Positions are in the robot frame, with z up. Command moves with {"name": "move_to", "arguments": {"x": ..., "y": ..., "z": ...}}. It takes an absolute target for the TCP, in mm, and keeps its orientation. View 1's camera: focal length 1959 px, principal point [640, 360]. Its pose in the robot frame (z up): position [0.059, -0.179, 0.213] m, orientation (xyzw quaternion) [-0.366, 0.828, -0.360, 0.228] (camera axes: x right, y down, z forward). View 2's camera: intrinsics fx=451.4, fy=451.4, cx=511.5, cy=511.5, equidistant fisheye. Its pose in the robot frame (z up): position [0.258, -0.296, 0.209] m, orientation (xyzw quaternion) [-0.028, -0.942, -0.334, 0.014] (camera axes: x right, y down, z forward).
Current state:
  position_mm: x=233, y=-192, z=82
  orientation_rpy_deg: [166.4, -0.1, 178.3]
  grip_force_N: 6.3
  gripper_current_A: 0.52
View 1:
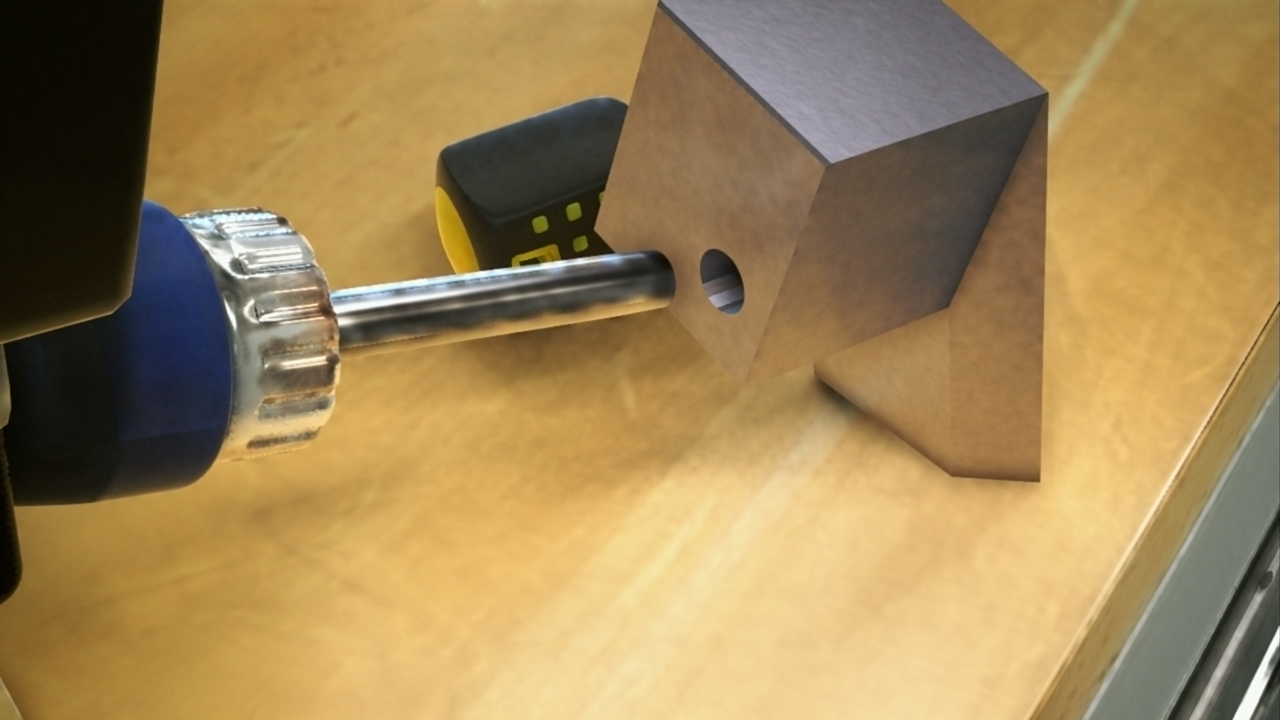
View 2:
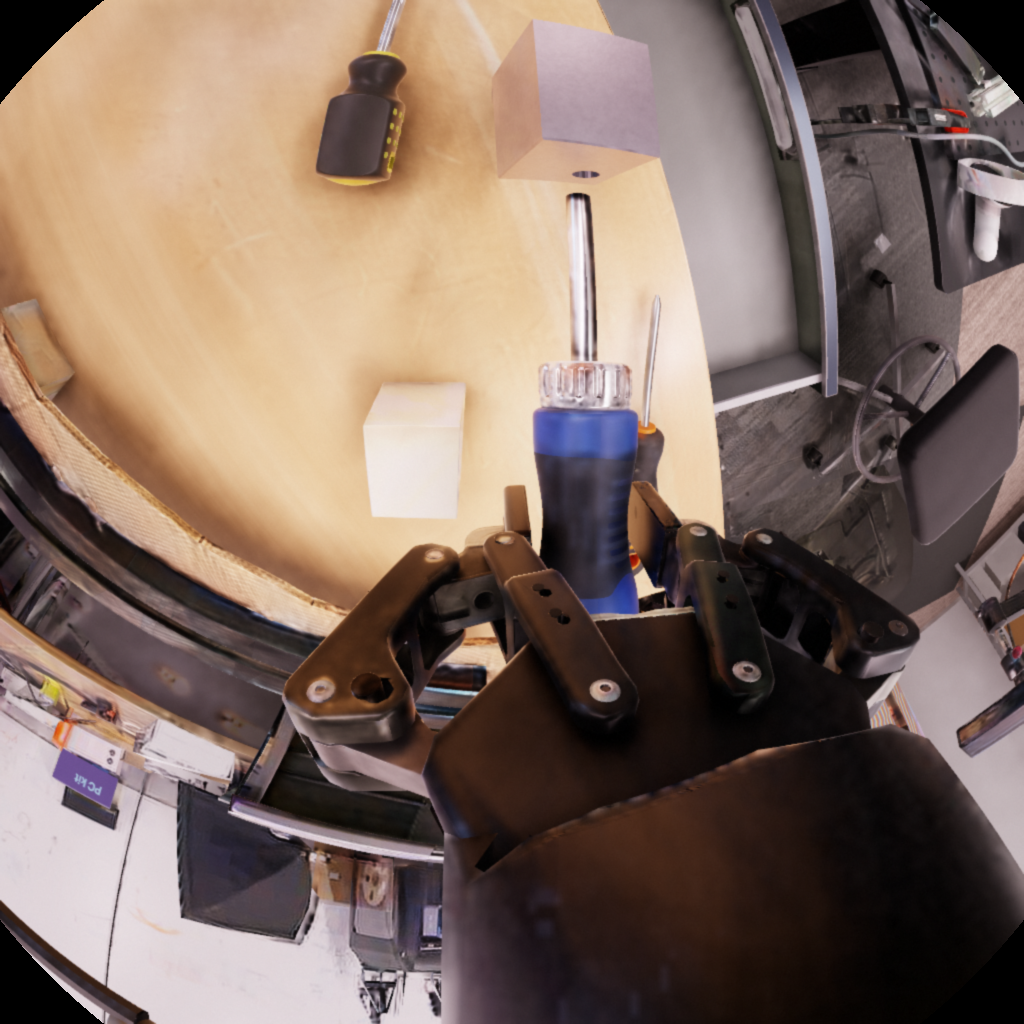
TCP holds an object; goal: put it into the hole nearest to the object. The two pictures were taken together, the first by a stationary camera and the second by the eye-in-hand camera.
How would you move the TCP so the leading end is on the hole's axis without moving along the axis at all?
{"name": "move_to", "arguments": {"x": 230, "y": -192, "z": 81}}
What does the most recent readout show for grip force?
6.3 N
